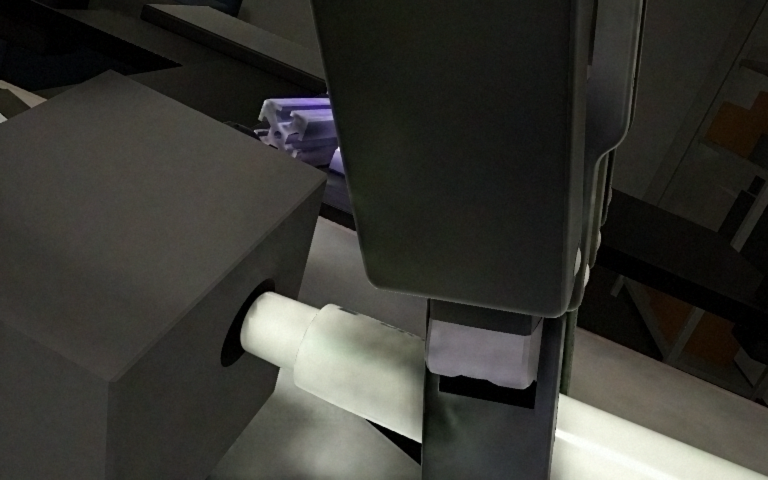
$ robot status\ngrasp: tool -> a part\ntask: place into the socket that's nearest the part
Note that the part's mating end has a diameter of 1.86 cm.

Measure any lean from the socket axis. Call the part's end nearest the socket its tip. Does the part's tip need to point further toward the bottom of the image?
No
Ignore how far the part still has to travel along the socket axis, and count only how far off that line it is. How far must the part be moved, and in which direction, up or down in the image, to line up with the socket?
1.2 mm down
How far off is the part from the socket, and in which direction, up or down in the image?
1.2 mm up
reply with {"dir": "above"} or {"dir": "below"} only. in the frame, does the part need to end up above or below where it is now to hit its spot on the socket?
{"dir": "below"}
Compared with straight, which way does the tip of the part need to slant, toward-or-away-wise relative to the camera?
Toward the camera
